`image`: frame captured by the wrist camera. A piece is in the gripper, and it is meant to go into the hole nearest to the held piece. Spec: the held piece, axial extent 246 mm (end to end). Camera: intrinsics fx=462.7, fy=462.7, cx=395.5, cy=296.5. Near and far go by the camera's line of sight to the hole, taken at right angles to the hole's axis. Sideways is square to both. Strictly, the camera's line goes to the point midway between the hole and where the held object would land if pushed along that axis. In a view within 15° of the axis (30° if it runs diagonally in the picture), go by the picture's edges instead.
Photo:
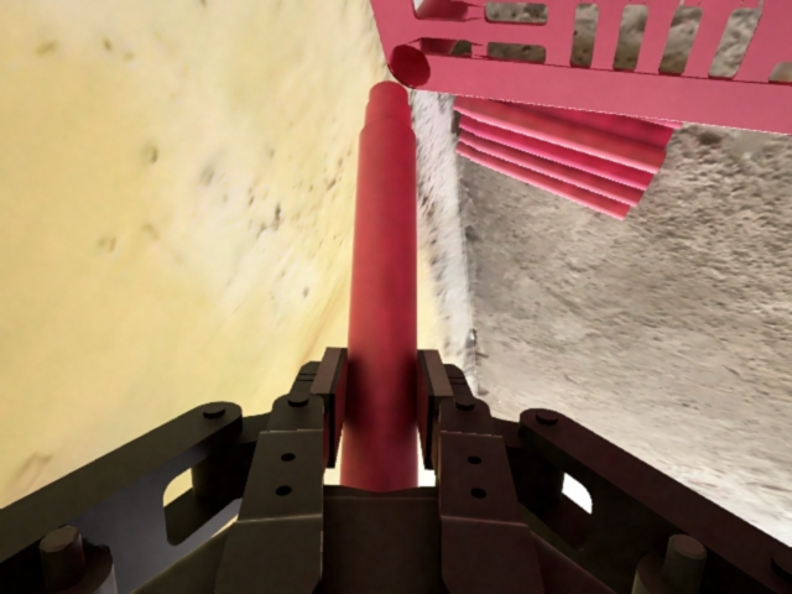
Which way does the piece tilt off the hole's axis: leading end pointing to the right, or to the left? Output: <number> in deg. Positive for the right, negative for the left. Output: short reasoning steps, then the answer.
Leading end at [388, 97]
50 mm back along its center line: [386, 189]
If it were straight, that would be at [333, 177]
The difference has a component of 49.3 px to the right
At about 2.49 px/mm, that's 49.3 / 2.49 = 19.8 mm
Its rear end leans asin(19.8 / 50) = 23° that way, so its leading end points to the left
=> -23
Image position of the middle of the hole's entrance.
[409, 66]
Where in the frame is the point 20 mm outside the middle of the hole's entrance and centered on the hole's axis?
[390, 94]
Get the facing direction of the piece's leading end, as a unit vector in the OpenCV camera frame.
[0.01, -0.92, 0.39]
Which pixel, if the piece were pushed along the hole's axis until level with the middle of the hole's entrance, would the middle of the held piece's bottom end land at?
[409, 67]
